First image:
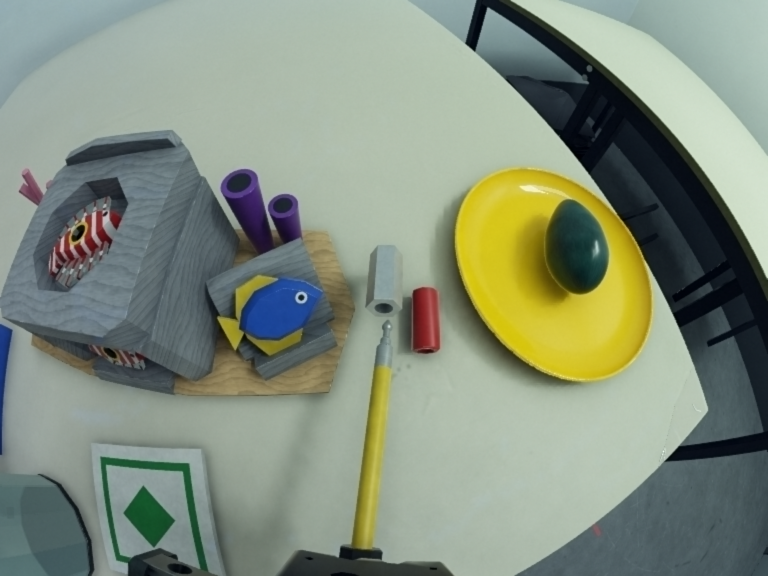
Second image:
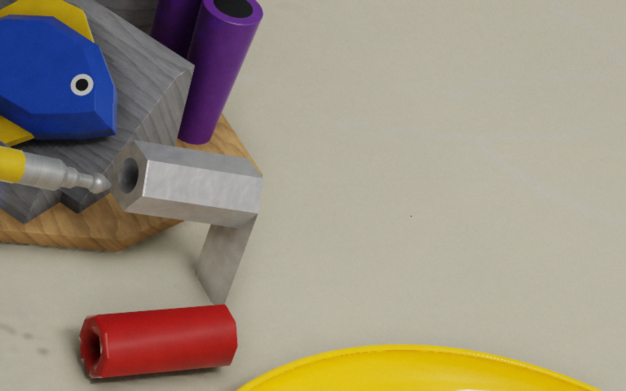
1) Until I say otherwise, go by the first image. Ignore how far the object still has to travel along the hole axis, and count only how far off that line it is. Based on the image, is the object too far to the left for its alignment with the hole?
No
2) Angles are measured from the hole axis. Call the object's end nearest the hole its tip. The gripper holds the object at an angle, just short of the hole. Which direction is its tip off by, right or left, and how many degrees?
Right, 3 degrees
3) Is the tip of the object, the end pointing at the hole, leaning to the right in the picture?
Yes
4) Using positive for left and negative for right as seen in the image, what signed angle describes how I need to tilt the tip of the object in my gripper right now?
3°
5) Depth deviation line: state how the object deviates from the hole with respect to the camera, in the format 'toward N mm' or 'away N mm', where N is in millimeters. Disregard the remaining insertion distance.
away 2.6 mm
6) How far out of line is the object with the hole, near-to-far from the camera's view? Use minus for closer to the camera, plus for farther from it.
+2.6 mm
